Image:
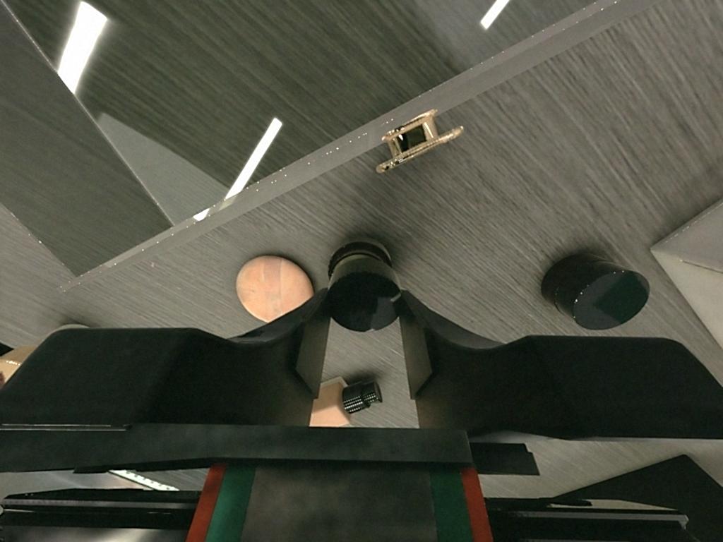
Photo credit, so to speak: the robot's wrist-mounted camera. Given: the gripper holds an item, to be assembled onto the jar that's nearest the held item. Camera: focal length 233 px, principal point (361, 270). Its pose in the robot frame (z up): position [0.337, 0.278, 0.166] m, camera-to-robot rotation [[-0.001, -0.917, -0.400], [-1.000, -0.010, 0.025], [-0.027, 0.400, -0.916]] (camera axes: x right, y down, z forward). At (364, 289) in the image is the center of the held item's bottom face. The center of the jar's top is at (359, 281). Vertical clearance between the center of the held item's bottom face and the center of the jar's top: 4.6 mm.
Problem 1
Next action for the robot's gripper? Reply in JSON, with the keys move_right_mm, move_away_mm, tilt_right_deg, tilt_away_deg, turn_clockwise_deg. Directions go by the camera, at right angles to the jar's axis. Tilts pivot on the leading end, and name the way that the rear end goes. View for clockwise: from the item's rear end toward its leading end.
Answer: {"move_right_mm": -3.4, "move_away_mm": -2.7, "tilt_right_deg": -1, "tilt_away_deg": -7, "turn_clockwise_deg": 0}
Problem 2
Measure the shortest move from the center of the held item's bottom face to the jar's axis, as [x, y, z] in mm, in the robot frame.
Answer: [2.9, 3.2, 0.0]
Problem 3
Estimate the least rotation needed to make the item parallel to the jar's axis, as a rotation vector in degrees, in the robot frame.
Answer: [-1, 7, 0]
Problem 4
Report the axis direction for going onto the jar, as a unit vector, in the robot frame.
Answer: [0.00, 0.00, -1.00]
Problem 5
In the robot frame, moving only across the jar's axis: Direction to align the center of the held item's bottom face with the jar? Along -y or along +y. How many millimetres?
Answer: +y, 3.2 mm
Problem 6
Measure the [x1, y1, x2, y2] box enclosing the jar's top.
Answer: [329, 252, 390, 307]
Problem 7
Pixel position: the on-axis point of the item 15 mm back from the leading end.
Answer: (364, 303)
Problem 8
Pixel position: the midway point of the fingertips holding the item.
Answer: (364, 287)
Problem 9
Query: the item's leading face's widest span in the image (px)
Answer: 71 px
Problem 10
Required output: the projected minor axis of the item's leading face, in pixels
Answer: 58 px
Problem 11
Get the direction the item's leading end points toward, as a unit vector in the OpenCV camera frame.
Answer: [0.02, -0.52, 0.86]
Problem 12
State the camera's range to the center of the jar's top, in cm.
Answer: 15.2 cm
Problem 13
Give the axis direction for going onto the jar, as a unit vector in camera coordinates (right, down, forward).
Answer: [0.03, -0.40, 0.92]
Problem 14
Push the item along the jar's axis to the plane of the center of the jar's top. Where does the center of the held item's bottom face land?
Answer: (364, 285)
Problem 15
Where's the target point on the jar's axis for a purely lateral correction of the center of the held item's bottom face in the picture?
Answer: (359, 284)
